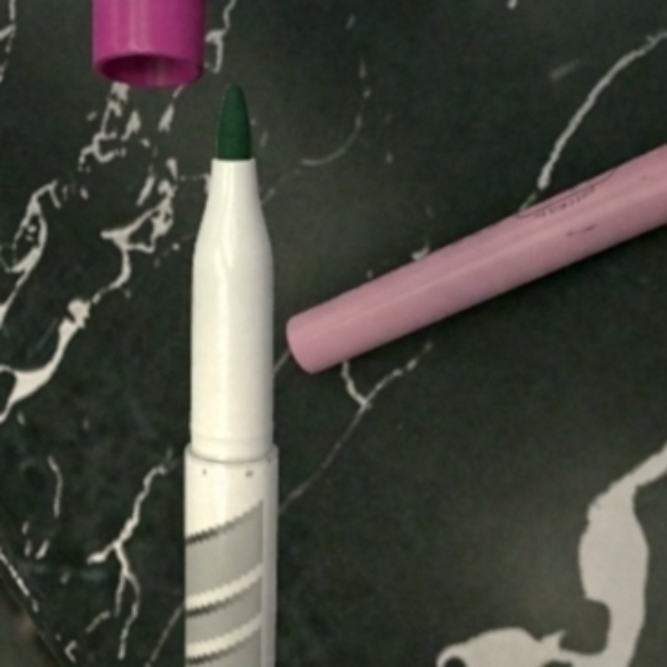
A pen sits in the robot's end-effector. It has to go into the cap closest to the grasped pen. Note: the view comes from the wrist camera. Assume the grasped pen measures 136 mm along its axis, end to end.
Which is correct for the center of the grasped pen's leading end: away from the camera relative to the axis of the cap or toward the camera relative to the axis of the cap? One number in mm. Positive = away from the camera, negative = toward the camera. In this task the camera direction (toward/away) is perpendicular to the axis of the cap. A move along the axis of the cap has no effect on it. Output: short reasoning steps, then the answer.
Leading end at [234, 83], cap at [149, 71]
Gap along the axis ≈ 2.1 mm
Pushed straight in, it lands at [234, 60]
Its miss has a component of 13.9 px toward the camera
Scale that way ≈ 3.4 px/mm
Offset = 13.9 / 3.4 = 4.1 mm
Answer: -4.1
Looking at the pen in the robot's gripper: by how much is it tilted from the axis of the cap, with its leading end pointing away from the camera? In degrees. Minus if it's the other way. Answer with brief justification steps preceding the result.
If it were straight, the pen would be seen about 73° from end-on
It's seen about 92° from end-on
Its tail end leans 92 - 73 = 19° away from the camera, so its leading end points toward the camera
Answer: -19
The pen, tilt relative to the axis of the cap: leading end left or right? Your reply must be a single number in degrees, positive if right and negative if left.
-1
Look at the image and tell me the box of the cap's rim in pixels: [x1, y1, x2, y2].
[101, 55, 196, 85]
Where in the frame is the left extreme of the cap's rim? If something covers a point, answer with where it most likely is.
[100, 69]
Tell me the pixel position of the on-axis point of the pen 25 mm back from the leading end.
[232, 345]
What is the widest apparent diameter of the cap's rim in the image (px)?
95 px
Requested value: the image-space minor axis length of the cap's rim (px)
30 px
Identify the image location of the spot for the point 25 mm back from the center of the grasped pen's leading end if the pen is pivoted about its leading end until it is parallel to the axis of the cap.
[229, 351]
